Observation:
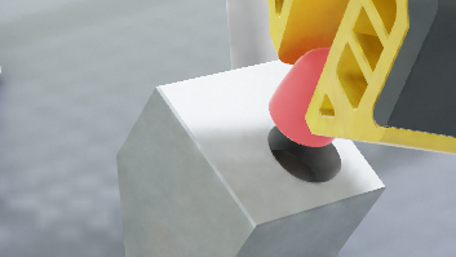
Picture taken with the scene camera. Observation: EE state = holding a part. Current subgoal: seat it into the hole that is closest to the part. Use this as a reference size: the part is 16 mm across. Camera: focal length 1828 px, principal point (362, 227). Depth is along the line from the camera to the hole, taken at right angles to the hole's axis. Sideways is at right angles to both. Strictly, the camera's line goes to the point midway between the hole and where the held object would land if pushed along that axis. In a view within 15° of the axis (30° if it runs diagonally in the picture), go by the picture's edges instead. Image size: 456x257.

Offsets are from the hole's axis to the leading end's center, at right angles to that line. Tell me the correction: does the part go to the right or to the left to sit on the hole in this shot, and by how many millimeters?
To the right, 4.3 millimeters
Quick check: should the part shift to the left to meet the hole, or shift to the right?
It should shift to the right.
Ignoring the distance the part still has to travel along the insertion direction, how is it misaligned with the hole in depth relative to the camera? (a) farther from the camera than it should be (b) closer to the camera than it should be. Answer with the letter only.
b
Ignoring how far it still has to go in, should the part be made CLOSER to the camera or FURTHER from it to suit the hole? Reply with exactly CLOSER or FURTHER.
FURTHER
